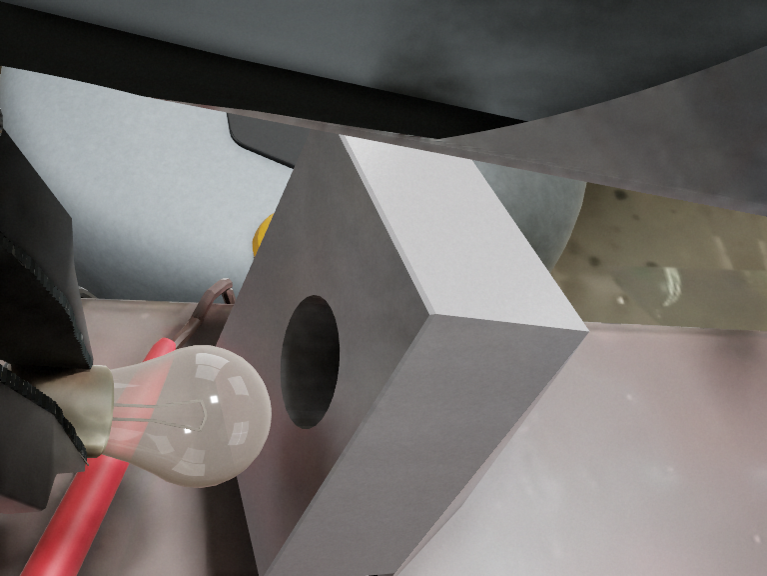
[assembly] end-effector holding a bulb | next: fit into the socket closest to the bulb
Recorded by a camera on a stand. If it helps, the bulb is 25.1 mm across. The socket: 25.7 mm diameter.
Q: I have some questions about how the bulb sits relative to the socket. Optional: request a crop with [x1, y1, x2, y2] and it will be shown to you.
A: [0, 106, 470, 576]
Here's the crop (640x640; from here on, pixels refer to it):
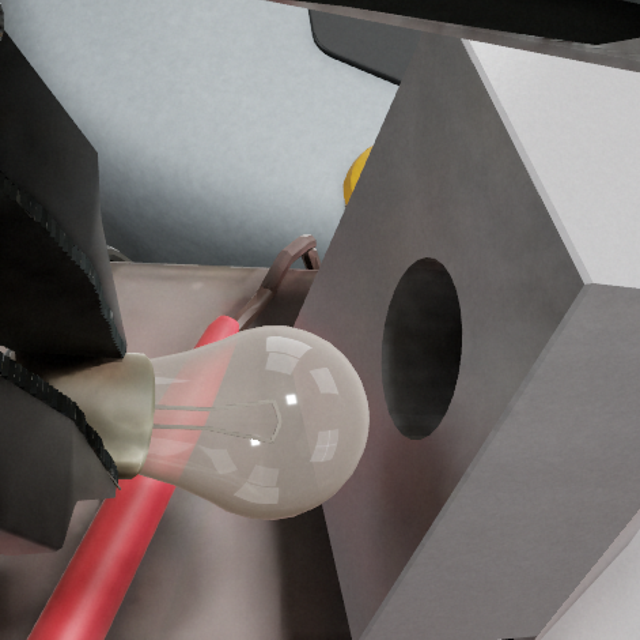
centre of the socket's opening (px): [418, 347]
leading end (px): [361, 424]
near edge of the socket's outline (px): [462, 346]
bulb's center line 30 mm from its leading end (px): [135, 415]
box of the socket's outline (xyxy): [381, 257, 462, 439]
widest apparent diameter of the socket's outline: 182 px
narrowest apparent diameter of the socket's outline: 79 px
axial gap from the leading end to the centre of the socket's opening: 7.6 mm
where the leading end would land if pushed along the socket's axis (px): [411, 426]
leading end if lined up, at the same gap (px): [369, 344]
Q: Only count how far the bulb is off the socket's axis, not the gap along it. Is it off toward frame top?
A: No
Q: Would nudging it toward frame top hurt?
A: No
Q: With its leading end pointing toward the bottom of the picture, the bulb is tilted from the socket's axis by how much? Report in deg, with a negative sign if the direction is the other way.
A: 1
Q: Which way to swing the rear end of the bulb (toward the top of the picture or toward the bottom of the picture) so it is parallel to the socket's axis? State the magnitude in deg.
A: down, 1 degree
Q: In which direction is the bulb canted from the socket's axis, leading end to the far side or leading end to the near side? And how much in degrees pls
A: near side, 1 degree
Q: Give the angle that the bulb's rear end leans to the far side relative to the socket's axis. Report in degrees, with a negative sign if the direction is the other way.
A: 1
